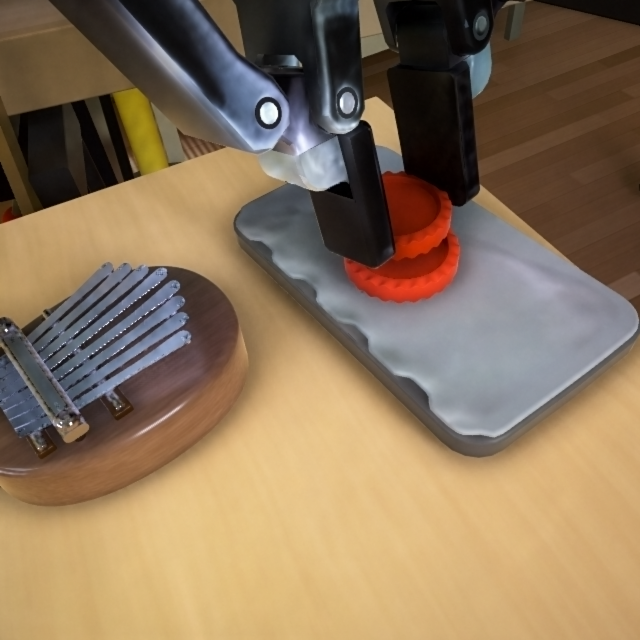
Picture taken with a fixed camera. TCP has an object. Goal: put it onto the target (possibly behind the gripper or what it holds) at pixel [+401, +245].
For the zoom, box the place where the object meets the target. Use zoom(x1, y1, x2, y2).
zoom(300, 120, 530, 350)
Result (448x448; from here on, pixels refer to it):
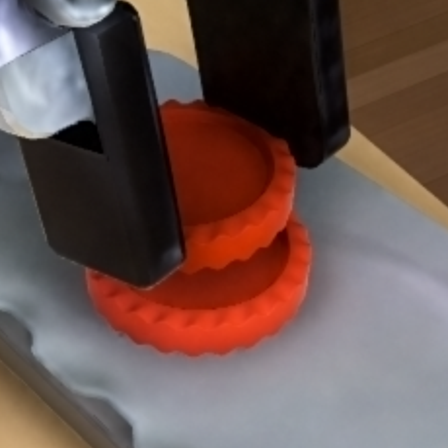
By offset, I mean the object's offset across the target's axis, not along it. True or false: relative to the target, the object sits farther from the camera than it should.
True
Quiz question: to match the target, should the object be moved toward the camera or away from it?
Toward it
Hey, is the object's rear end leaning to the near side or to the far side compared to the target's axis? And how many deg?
Far side, 1°
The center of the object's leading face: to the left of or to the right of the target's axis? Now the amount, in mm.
Left, 2.7 mm
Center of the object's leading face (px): (179,199)
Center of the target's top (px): (197,243)
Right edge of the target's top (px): (312,246)
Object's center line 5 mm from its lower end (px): (180,172)
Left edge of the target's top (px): (84,241)
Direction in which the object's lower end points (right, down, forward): [0.08, 0.65, 0.75]
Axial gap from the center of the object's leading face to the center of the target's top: 2.4 mm
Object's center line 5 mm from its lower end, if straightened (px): (180,172)
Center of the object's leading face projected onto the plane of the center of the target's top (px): (179,212)
